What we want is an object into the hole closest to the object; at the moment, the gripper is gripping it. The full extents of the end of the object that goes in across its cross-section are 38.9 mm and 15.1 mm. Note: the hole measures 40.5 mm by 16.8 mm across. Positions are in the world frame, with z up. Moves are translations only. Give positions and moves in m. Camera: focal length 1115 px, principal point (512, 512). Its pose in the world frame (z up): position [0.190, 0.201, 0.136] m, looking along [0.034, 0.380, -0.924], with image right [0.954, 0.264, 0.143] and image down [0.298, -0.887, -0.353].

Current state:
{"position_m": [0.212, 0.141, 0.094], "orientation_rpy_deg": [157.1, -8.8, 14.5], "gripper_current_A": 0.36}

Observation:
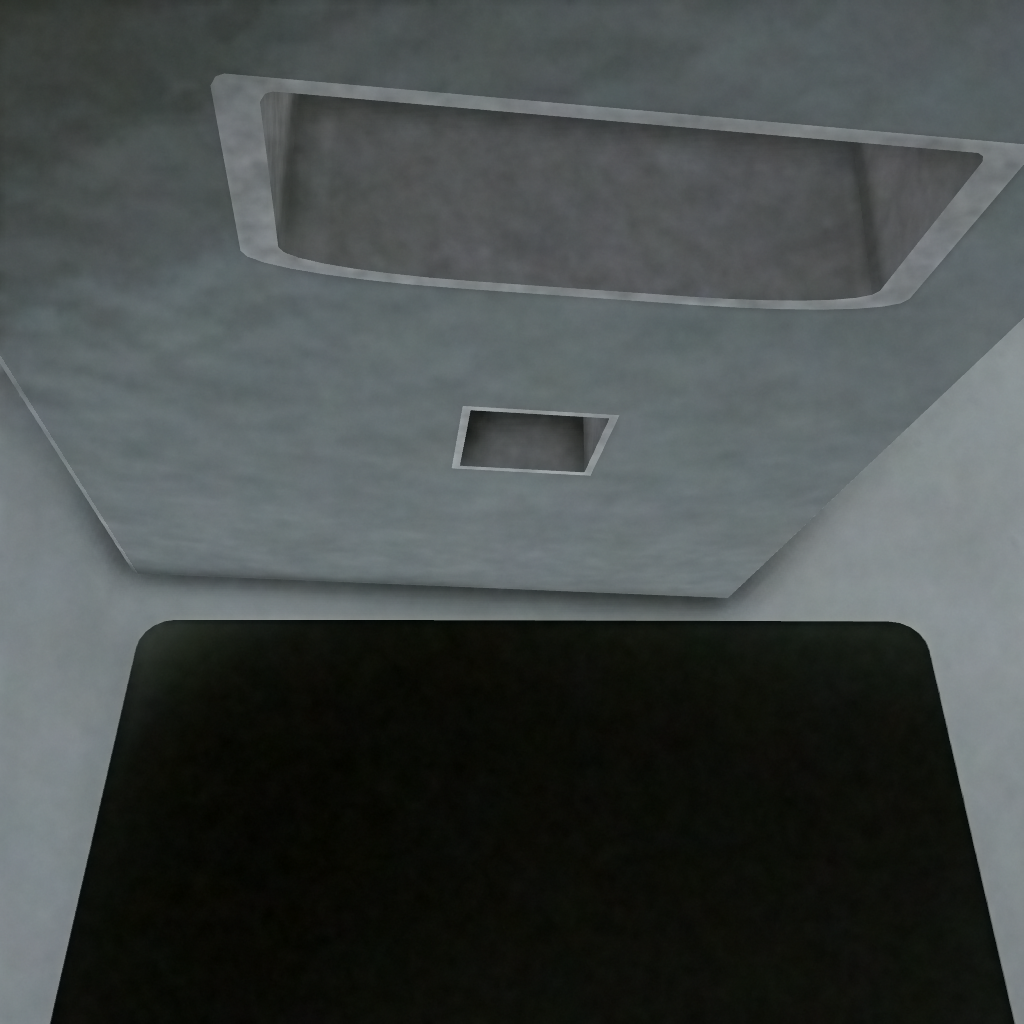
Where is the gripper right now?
[0.212, 0.141, 0.094]
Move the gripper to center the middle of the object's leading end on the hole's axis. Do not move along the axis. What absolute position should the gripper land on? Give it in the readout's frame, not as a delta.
[0.216, 0.142, 0.097]
